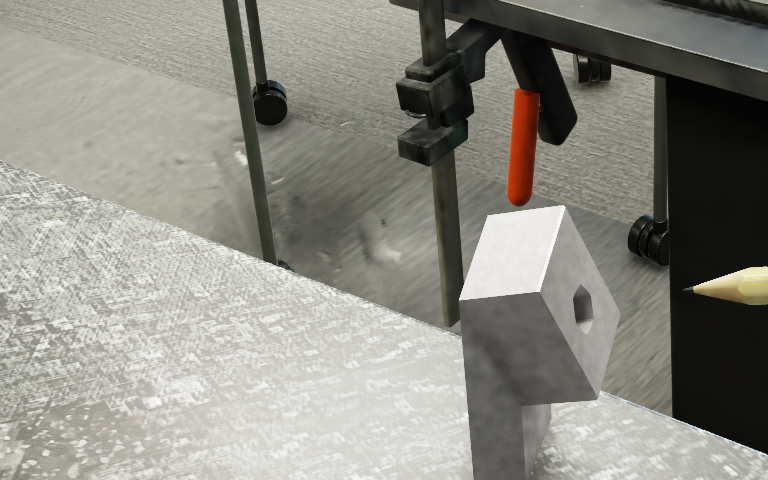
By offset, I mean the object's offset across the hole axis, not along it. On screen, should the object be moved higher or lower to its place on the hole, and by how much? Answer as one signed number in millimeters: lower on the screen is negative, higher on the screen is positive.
-1.9 mm
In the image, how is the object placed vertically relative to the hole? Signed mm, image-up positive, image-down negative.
+1.9 mm
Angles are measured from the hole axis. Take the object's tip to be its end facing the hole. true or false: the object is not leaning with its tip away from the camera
false
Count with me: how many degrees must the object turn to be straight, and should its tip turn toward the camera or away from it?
3 degrees, toward the camera.
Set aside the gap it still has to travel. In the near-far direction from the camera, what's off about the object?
It's too far from the camera.
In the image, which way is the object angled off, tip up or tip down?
Tip up
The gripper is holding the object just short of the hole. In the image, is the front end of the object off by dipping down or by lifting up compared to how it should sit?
up
